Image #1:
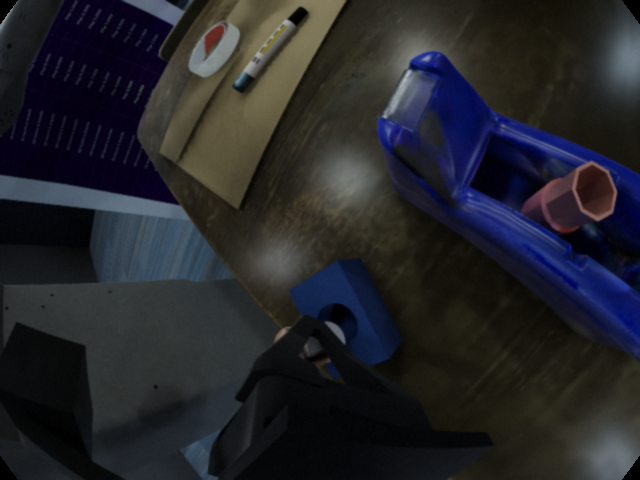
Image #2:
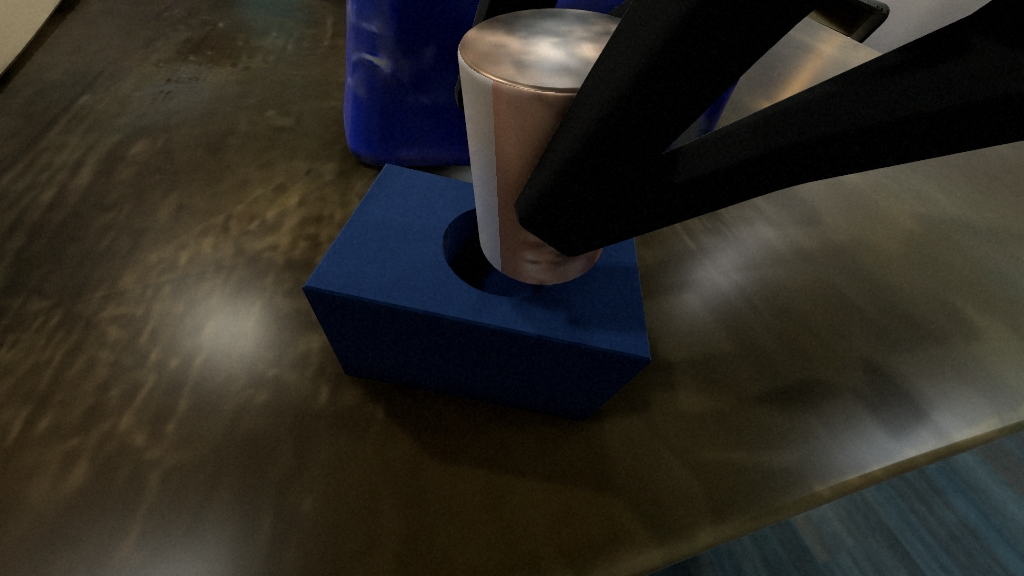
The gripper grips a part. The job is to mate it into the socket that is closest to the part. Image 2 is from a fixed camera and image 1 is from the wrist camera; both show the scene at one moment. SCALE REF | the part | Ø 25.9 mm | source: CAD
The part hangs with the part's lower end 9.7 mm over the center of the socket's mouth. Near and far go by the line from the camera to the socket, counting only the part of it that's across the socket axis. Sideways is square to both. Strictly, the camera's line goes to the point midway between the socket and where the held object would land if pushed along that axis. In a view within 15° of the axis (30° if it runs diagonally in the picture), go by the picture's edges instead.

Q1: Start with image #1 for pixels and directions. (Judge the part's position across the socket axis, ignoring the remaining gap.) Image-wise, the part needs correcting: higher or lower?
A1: Higher

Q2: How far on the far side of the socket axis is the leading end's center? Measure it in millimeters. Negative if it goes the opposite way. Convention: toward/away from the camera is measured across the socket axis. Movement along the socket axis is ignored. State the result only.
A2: 5.2

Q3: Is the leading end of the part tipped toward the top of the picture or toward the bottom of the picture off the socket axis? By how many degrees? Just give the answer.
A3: Down, 10.0°

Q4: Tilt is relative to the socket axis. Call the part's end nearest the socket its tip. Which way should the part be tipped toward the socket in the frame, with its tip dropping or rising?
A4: rising

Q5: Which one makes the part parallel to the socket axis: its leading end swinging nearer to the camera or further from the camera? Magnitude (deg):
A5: Further, 3.4°
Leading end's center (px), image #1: (328, 341)
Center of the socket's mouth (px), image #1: (336, 325)
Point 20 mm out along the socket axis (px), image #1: (321, 333)
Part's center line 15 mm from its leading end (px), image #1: (313, 345)
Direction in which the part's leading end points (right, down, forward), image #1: [0.61, 0.14, 0.78]
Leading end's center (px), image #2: (540, 236)
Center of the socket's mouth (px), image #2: (505, 246)
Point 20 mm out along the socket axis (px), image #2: (521, 175)
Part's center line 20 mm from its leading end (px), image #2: (548, 152)
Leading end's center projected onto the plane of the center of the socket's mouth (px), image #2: (530, 266)
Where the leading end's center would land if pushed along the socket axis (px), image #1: (335, 336)
